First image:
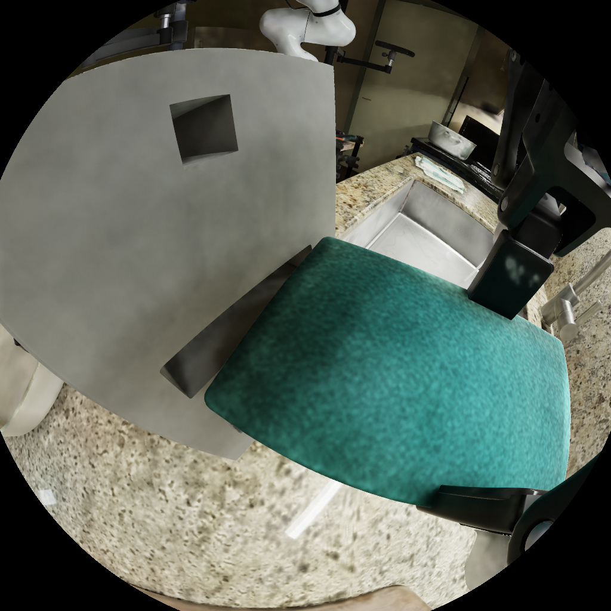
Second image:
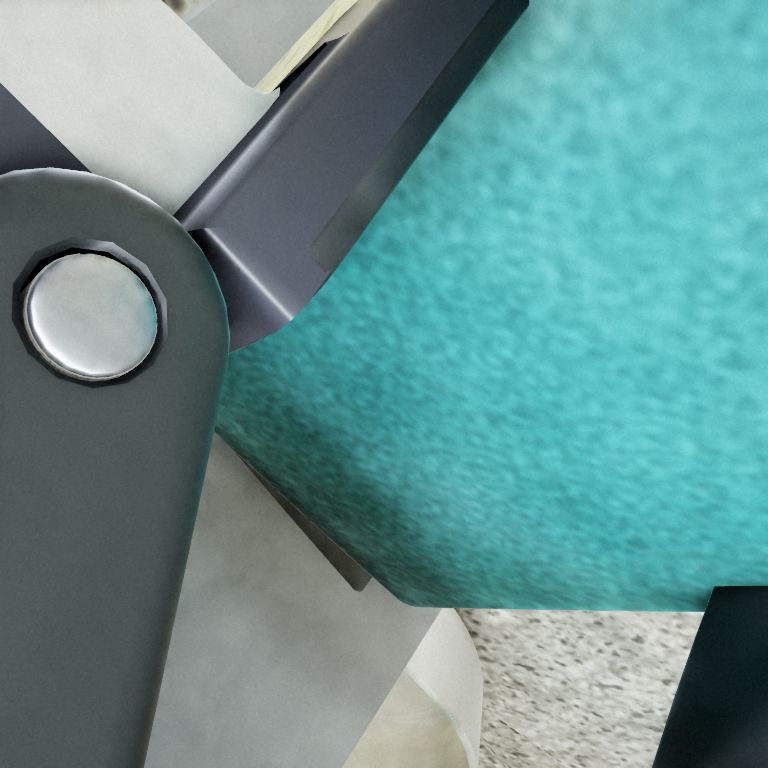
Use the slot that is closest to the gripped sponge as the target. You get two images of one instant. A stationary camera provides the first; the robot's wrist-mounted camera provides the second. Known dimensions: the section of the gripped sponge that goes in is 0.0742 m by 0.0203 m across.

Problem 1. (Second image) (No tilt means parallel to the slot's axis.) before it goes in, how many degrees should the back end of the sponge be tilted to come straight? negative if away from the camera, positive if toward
-3°
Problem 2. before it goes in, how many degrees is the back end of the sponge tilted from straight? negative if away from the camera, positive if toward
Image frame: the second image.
+3°
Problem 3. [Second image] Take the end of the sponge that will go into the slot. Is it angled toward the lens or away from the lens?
Away from the lens
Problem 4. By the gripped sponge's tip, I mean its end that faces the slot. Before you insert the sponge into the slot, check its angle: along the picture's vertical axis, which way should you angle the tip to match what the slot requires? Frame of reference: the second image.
Up
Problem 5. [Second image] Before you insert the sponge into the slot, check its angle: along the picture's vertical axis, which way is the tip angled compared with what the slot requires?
Down
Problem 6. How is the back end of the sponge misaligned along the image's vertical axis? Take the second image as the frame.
Tilted up
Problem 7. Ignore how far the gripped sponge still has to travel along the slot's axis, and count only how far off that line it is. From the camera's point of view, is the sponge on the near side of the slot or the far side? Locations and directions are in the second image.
The near side.
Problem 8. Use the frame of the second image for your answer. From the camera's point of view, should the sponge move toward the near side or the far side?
Toward the far side.
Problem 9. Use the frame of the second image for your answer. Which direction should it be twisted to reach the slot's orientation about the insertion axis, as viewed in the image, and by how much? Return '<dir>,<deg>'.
clockwise,3
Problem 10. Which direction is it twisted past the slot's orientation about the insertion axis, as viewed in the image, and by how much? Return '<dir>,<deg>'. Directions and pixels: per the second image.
counterclockwise,3
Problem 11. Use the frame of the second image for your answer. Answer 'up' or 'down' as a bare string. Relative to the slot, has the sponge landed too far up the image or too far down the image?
down
